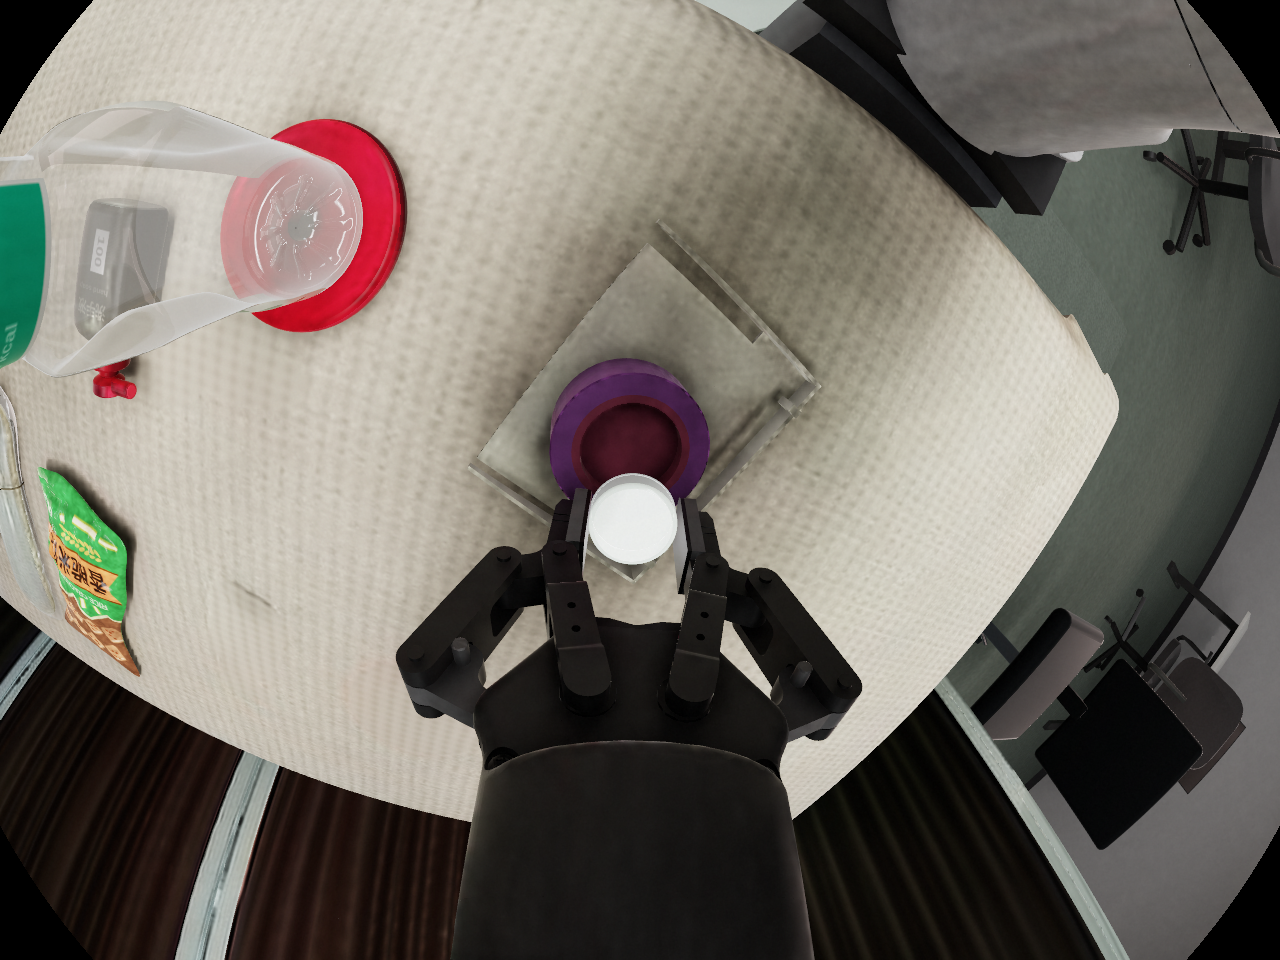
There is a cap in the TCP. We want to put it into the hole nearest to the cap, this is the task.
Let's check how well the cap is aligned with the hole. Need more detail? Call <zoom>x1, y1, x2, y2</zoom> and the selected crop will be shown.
<zoom>480, 330, 760, 610</zoom>
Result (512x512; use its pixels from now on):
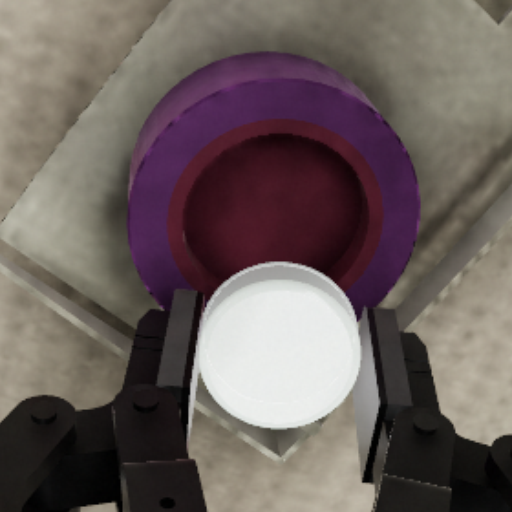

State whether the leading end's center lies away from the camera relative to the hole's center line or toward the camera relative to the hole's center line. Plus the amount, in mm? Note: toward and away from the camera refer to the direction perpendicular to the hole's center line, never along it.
26.2 mm away

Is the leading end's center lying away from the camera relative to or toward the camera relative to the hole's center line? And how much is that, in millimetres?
26.2 mm away

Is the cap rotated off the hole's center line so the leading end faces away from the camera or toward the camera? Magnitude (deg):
9° away

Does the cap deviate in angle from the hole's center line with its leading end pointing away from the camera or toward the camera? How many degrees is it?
9° away

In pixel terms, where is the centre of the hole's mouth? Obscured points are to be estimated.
(276,223)

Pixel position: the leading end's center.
(279,336)

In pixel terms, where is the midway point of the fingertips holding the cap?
(280,346)

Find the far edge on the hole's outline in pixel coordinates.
(298,303)

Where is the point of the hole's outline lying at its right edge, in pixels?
(367,198)

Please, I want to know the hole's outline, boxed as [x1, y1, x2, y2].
[182, 133, 368, 307]

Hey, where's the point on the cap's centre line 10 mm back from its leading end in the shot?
(279,353)

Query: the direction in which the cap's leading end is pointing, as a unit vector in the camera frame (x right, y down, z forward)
[-0.02, -0.33, 0.94]

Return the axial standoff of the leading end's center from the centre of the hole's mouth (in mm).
4.5

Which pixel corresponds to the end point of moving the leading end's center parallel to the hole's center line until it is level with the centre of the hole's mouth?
(276,326)

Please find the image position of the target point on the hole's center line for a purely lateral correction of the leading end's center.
(279,231)
